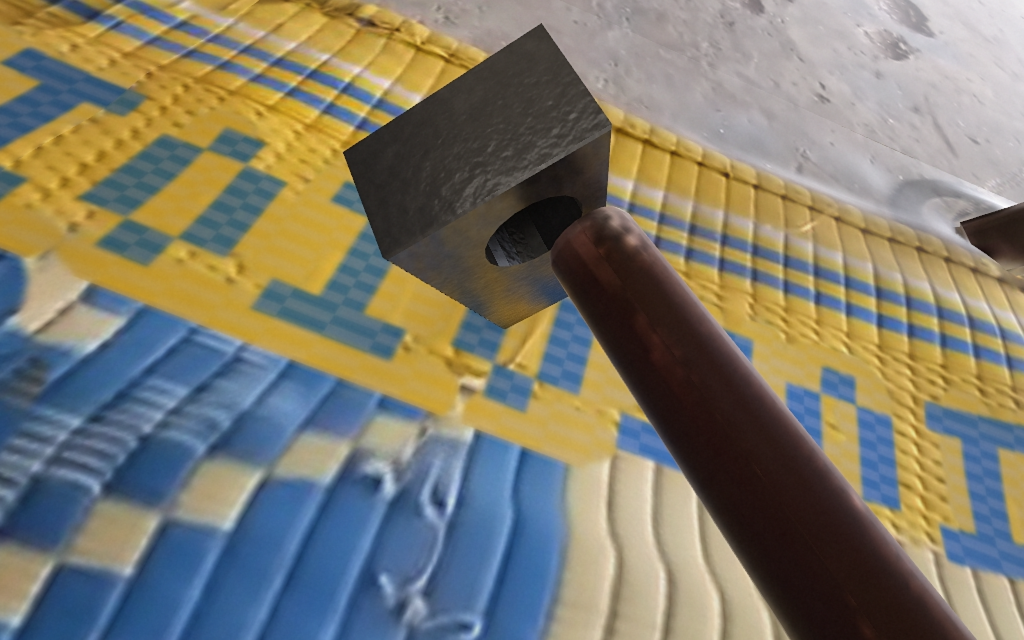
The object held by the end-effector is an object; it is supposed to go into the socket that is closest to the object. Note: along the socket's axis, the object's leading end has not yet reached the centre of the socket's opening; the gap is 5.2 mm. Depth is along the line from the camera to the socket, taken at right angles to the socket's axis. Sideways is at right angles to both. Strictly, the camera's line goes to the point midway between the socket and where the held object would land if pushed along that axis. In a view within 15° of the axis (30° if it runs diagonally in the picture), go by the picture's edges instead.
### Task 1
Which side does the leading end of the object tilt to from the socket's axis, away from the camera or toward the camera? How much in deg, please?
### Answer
Away, 4°
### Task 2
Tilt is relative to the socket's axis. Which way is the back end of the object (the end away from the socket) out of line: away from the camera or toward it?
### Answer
Toward it
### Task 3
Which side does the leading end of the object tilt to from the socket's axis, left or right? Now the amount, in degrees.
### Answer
Left, 4°
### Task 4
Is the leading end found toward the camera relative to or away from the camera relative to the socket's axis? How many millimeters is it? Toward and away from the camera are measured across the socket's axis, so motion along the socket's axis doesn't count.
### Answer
Away, 6 mm
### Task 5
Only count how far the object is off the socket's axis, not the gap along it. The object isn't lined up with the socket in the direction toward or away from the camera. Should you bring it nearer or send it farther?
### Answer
Nearer
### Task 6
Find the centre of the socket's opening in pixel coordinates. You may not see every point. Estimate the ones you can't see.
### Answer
(534, 235)
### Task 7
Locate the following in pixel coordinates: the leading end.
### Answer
(585, 238)
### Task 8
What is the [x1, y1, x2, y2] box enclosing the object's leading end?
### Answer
[547, 204, 623, 266]
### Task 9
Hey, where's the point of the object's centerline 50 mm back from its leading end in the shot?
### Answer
(723, 429)
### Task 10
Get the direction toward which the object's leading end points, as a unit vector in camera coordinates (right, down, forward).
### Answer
[-0.45, -0.82, 0.35]
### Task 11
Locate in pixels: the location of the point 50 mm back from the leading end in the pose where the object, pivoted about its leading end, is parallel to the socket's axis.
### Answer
(701, 435)
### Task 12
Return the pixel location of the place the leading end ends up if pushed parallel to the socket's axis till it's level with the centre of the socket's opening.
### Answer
(575, 221)
